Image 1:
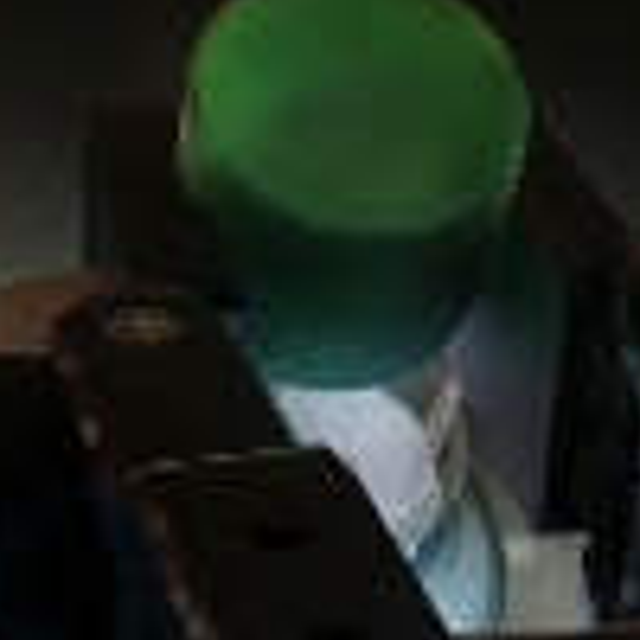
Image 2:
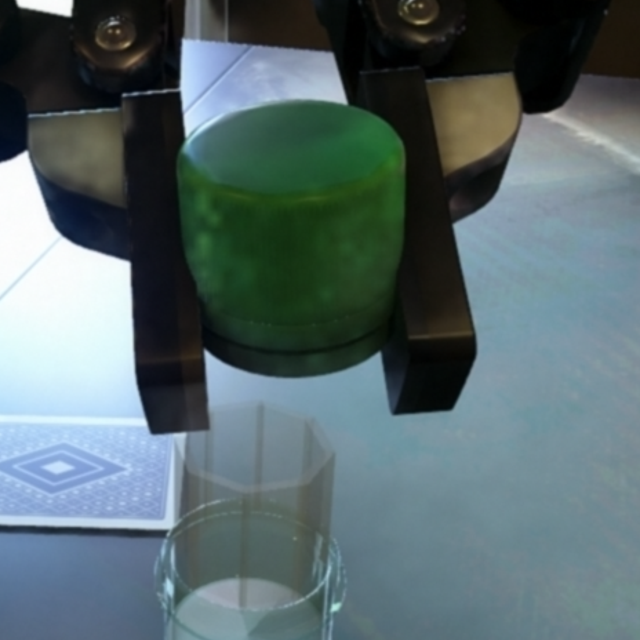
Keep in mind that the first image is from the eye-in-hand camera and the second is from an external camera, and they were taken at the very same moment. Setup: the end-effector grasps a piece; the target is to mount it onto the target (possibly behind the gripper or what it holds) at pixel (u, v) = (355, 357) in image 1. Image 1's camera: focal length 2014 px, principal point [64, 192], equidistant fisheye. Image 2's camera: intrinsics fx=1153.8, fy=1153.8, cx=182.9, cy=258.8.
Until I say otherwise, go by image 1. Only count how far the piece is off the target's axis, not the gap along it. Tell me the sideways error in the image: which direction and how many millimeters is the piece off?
Left, 4.3 mm
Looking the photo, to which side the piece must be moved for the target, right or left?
Right
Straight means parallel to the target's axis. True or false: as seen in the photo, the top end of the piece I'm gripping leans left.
False
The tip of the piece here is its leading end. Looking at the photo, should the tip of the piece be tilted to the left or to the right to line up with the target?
To the right.
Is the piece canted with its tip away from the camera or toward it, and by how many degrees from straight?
Tip toward the camera, 7.0°
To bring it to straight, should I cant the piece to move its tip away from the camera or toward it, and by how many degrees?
Tip away from the camera, 7.0°
